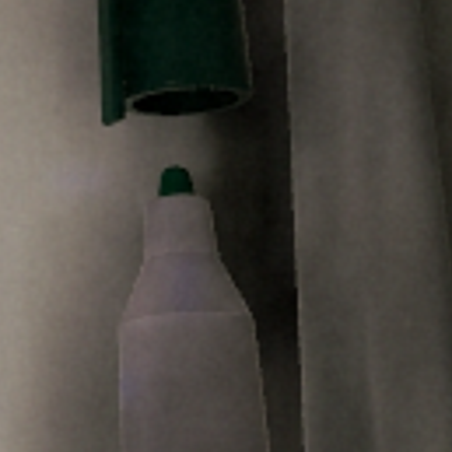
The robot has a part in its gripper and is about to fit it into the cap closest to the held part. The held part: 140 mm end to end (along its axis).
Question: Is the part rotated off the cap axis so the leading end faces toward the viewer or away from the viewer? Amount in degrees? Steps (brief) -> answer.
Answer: If it were straight, the part would be seen about 82° from end-on
It's seen about 71° from end-on
Its back end leans 82 - 71 = 11° toward the viewer, so its leading end points away from the viewer
Answer: 11° away
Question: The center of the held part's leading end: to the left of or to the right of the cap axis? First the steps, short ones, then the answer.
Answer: Leading end at [174, 167], cap at [185, 102]
Gap along the axis ≈ 9.2 mm
Pushed straight in, it lands at [168, 87]
Its miss has a component of 15.7 px to the left
Scale that way ≈ 8.11 px/mm
Offset = 15.7 / 8.11 = 1.9 mm
Answer: left
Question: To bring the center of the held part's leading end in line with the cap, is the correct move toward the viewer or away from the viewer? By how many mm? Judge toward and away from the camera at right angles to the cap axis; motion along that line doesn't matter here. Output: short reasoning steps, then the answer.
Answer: Leading end at [174, 167], cap at [185, 102]
Gap along the axis ≈ 9.2 mm
Pushed straight in, it lands at [168, 87]
Its miss has a component of 16.3 px toward the viewer
Scale that way ≈ 1.87 px/mm
Offset = 16.3 / 1.87 = 8.7 mm
Answer: 8.7 mm away
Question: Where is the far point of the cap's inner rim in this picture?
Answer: [185, 113]
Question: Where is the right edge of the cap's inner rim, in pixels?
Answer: [239, 98]
